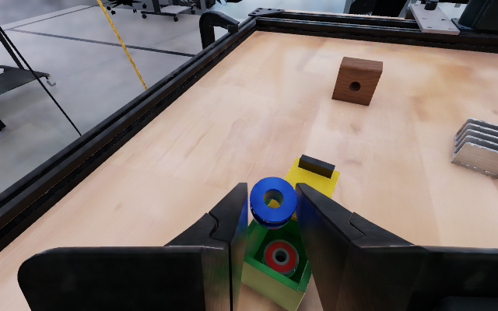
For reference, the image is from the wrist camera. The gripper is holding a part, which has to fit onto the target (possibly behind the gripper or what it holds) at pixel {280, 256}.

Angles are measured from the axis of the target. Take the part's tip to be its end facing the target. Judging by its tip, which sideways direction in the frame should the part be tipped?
Right
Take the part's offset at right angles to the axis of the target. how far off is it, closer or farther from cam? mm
farther, 8.9 mm
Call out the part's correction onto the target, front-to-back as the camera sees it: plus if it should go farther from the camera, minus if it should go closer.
-8.9 mm
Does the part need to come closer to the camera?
Yes.
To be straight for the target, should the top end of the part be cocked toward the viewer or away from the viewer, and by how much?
Away from the viewer, 17°
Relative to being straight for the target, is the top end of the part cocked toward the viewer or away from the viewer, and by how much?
Toward the viewer, 17°
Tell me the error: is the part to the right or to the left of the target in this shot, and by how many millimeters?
To the left, 7.8 millimeters
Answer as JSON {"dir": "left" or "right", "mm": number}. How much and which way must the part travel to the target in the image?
{"dir": "right", "mm": 7.8}
